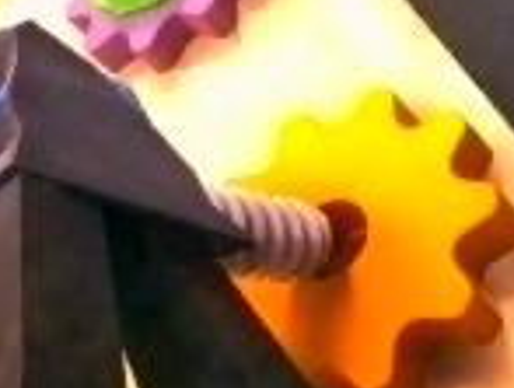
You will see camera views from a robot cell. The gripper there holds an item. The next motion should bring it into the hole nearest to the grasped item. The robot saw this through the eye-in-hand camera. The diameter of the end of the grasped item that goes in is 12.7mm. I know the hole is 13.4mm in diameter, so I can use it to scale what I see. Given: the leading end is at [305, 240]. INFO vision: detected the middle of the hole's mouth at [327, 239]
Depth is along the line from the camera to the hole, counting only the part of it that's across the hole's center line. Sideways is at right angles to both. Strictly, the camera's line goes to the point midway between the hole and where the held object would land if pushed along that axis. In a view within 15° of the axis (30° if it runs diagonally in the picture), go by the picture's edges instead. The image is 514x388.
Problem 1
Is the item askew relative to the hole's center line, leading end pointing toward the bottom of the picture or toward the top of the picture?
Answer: up
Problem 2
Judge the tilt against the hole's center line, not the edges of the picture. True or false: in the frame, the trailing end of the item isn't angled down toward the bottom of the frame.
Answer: False
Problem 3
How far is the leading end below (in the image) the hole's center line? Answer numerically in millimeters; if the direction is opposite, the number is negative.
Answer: 2
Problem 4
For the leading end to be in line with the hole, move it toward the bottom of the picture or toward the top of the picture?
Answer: up
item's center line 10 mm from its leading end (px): [260, 232]
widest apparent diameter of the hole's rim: 90 px
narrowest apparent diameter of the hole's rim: 66 px
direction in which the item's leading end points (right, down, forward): [0.75, 0.17, 0.64]
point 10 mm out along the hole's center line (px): [291, 207]
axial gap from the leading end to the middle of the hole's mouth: 4 mm
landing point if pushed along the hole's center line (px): [319, 252]
